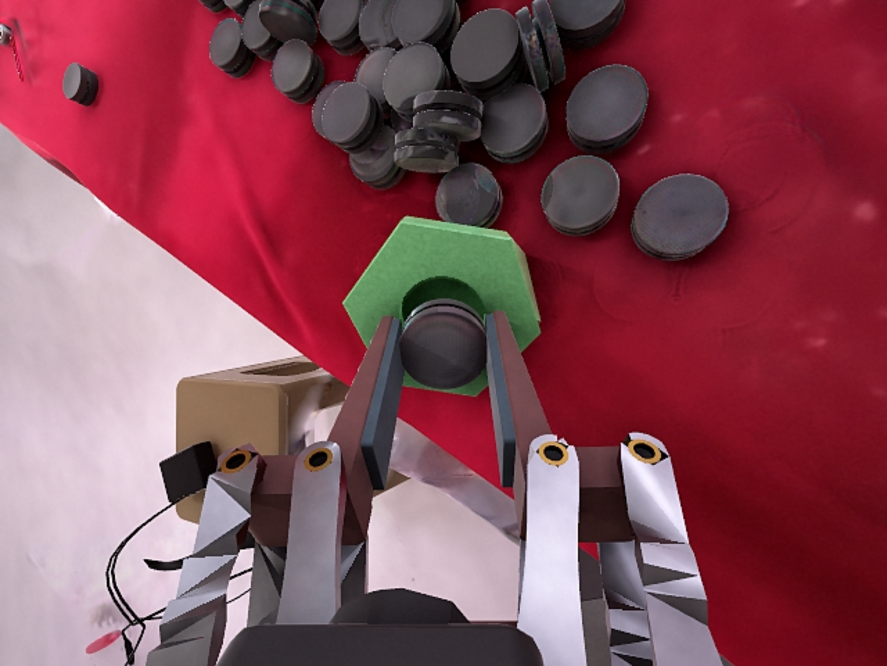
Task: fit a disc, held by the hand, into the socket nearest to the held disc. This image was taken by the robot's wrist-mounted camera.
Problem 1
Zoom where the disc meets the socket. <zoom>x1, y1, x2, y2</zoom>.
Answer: <zoom>330, 260, 510, 440</zoom>
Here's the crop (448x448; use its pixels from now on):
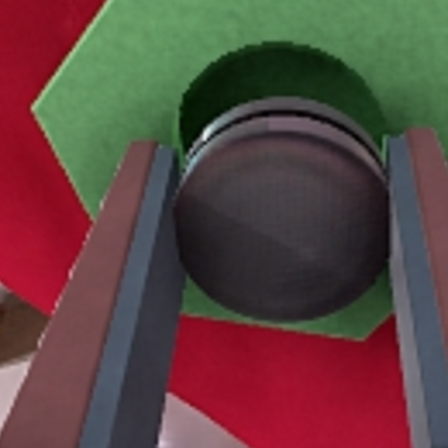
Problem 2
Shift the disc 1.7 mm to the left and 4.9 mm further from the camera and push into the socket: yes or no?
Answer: No. That move goes the wrong way. Move the disc 1.7 mm to the left and 4.9 mm nearer to the camera. Then guide it straight in.
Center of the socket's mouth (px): [279, 146]
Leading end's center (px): [285, 192]
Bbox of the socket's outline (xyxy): [172, 42, 387, 241]
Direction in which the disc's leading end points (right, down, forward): [0.03, -0.45, 0.89]
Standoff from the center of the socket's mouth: 6.8 mm
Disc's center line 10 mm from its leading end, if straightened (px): [282, 221]
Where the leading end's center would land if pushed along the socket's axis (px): [286, 174]
